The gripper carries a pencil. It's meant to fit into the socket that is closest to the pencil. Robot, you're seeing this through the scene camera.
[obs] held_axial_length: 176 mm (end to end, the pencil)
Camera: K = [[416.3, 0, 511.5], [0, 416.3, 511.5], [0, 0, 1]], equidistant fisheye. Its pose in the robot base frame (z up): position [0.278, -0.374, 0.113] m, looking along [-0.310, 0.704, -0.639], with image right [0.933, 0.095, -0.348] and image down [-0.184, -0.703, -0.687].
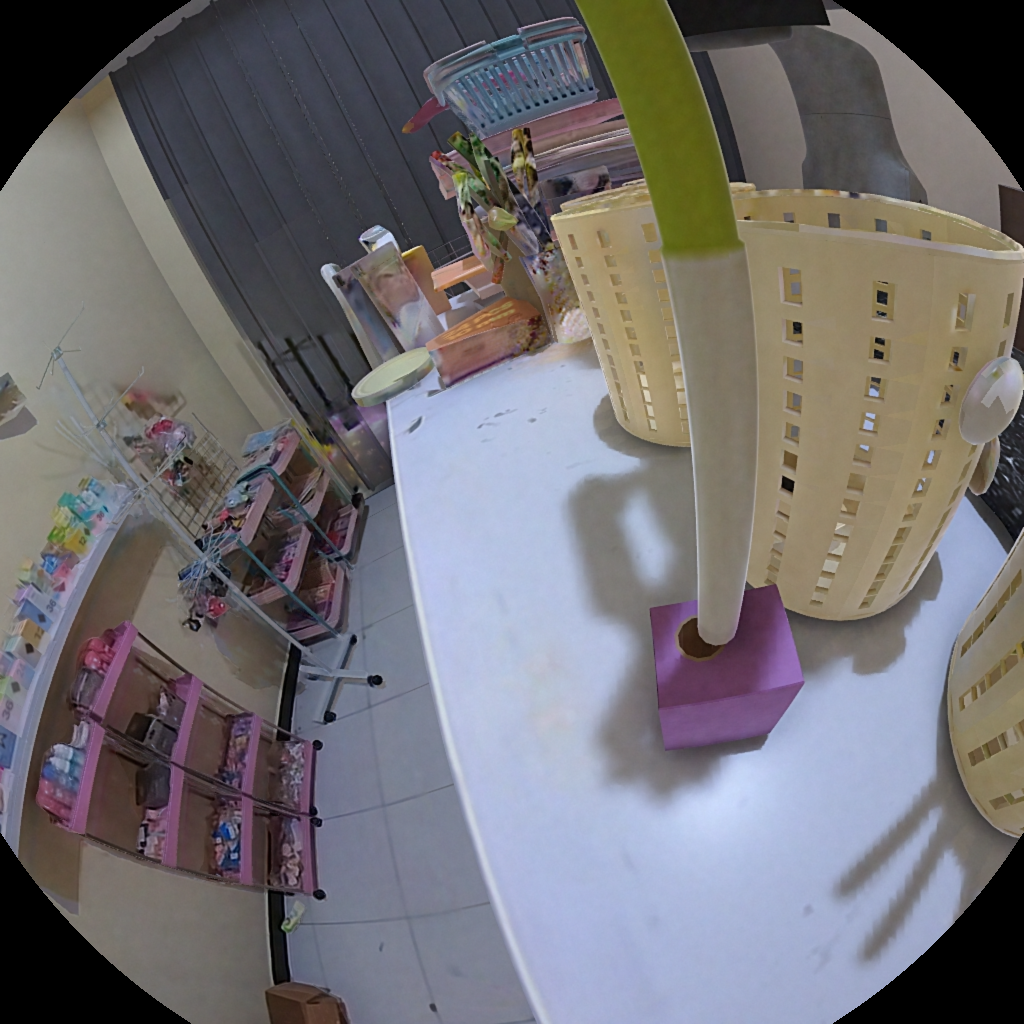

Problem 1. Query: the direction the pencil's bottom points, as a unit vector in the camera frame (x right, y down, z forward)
[0.33, 0.71, 0.62]

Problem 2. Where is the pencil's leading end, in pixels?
(716,631)

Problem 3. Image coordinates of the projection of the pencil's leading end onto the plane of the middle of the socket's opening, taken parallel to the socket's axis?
(715,642)

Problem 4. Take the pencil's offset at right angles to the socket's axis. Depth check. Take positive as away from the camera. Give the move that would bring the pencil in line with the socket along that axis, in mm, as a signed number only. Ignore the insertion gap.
+1.1

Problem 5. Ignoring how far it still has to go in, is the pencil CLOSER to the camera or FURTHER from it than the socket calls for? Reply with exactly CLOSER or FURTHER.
CLOSER

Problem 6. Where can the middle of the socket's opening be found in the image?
(700,636)

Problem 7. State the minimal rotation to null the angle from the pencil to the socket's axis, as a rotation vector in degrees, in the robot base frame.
[1, -1, 0]

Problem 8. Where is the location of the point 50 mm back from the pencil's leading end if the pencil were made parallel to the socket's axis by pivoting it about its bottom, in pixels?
(718,380)

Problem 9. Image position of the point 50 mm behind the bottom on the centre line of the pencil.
(720,373)

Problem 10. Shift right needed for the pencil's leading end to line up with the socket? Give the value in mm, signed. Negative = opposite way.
-3.0

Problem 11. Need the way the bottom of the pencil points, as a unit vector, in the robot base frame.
[-0.01, -0.02, -1.00]

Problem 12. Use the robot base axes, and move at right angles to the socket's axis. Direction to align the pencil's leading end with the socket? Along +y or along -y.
+y

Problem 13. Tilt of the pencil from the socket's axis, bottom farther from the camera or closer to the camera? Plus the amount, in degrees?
Closer, 2°

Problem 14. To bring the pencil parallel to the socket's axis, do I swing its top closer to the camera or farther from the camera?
Closer

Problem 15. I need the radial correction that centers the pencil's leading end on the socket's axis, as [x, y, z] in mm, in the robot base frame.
[-2.7, 1.8, 0.0]

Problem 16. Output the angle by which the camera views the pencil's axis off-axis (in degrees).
29°

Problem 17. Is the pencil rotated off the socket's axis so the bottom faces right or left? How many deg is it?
0°

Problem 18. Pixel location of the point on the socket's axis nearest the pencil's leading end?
(701,625)
